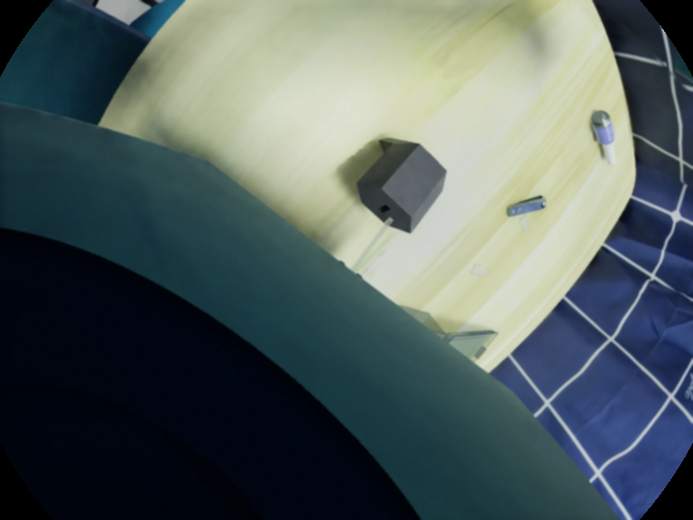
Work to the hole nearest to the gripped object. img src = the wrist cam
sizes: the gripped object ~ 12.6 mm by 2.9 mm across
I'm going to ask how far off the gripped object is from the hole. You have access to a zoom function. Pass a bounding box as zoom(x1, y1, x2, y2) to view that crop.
zoom(350, 190, 450, 290)
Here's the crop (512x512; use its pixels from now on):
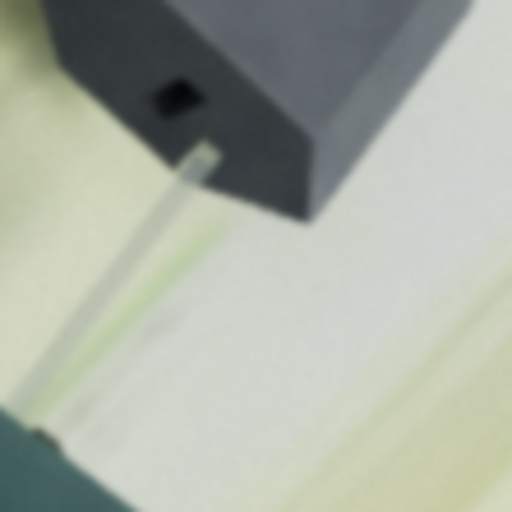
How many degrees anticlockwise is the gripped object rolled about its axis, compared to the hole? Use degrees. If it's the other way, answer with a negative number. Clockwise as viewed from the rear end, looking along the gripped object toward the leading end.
11
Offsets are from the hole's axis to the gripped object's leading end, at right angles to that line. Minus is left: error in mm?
7 mm
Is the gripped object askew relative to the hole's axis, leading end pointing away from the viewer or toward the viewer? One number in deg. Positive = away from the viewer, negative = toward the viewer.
-8
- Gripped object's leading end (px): [206, 154]
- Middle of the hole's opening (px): [173, 99]
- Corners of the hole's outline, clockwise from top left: [141, 98], [182, 76], [208, 101], [166, 120]
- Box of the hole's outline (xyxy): [141, 76, 208, 120]
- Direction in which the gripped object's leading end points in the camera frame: [0.61, -0.79, 0.00]
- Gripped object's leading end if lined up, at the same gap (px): [160, 116]
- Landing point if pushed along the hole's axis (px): [220, 137]
